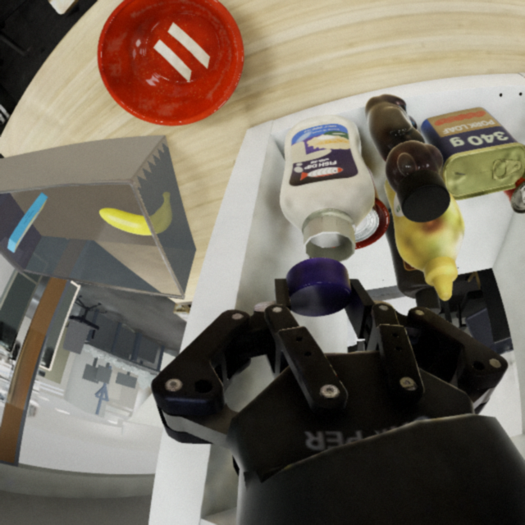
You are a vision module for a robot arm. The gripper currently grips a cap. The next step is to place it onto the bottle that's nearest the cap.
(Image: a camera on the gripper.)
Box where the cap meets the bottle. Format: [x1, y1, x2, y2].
[250, 190, 380, 320]
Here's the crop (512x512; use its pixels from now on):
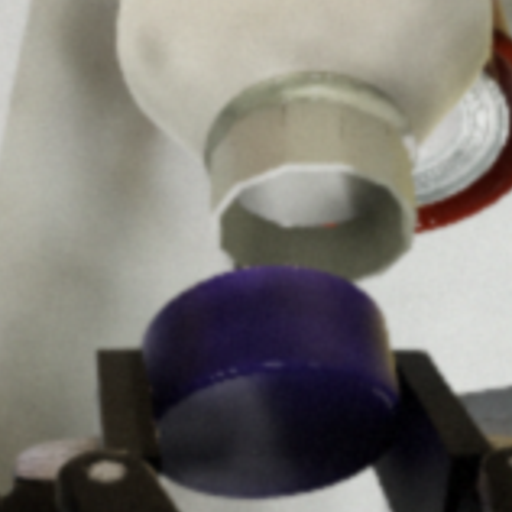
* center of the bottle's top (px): (313, 232)
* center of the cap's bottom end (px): (262, 345)
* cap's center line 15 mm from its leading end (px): (271, 426)
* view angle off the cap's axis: 56°
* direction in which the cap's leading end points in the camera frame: [0.02, -0.79, 0.62]
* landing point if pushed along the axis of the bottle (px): (262, 233)
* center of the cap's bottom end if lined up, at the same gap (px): (317, 345)
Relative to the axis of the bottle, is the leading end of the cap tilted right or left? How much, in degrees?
left, 6°
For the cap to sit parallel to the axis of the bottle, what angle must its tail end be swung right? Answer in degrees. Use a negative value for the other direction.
-6
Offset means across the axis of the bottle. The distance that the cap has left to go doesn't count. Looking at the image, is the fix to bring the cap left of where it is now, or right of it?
The fix is to bring it right.
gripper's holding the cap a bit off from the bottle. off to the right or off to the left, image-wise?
to the left
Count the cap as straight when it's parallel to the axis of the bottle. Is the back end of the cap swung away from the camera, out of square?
No
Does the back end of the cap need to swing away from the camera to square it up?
Yes
